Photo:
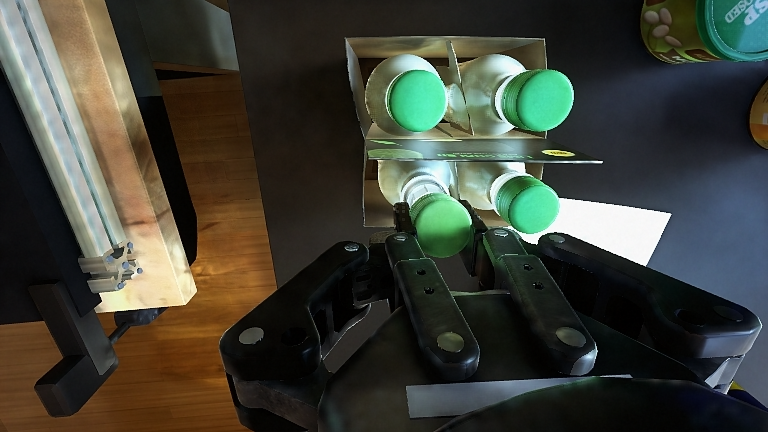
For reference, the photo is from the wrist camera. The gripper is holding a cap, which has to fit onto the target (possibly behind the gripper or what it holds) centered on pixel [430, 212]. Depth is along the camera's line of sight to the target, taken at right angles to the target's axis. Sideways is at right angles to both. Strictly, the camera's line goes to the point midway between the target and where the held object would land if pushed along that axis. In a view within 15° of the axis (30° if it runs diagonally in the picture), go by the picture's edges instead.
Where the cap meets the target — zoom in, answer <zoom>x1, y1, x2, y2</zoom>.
<zoom>370, 160, 470, 260</zoom>
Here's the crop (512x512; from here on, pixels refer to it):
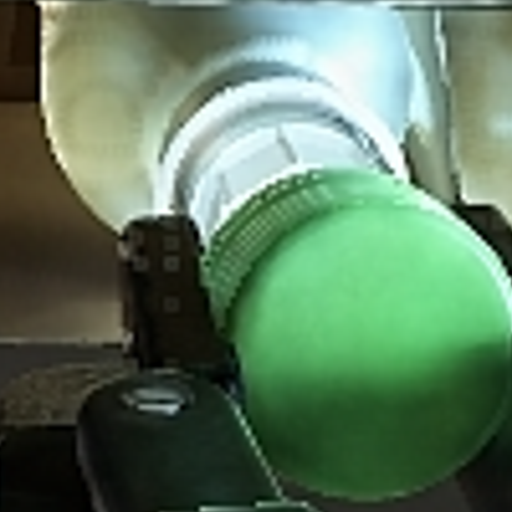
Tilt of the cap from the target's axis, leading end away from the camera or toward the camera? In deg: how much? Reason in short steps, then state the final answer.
Leading end at x=333, y=309
10 mm back along its center line: x=355, y=334
If it were straight, that would be at x=353, y=352
The difference has a component of 14.4 px toward the camera
At about 10.83 px/mm, that's 14.4 / 10.83 = 1.3 mm
Its rear end leans asin(1.3 / 10) = 7° that way, so its leading end points away from the camera
Answer: 7° away
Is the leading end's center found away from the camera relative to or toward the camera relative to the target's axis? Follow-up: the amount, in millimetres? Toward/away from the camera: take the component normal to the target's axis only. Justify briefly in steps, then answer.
Leading end at x=333, y=309, target at x=311, y=266
Gap along the axis ≈ 7.8 mm
Pushed straight on, it lands at x=319, y=279
Its miss has a component of 15.0 px away from the camera
Scale that way ≈ 9.9 px/mm
Offset = 15.0 / 9.9 = 1.5 mm
Answer: 1.5 mm away
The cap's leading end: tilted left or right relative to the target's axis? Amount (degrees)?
5° left
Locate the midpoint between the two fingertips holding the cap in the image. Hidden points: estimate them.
x=305, y=305
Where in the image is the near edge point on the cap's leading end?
x=272, y=181
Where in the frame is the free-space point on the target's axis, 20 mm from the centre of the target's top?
x=349, y=348
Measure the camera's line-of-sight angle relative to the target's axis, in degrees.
22
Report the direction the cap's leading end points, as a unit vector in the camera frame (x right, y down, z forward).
[-0.04, -0.20, 0.98]
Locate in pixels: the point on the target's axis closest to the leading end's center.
x=325, y=296
